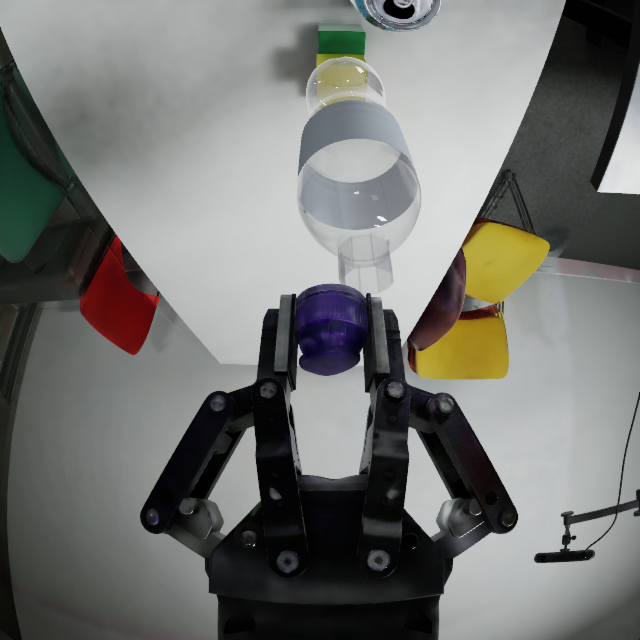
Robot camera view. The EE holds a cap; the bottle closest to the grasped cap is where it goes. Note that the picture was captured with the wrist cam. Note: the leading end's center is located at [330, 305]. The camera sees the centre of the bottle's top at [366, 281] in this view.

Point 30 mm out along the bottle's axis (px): [371, 340]
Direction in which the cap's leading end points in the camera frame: [0.01, -0.85, 0.53]

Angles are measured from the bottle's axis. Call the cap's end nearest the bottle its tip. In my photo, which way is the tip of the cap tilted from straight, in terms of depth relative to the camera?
Away from the camera

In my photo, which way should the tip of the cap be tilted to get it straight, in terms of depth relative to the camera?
Toward the camera

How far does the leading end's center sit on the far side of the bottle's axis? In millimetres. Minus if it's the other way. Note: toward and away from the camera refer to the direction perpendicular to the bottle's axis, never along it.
-3.1

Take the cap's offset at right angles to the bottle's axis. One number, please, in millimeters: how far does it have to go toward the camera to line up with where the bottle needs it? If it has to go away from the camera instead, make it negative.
-3.1 mm

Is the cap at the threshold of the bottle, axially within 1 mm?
No
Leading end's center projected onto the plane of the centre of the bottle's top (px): [330, 279]
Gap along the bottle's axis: 14.0 mm

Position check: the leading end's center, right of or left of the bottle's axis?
Left

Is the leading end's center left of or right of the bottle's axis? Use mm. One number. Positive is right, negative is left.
-16.9
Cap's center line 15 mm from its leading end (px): [331, 335]
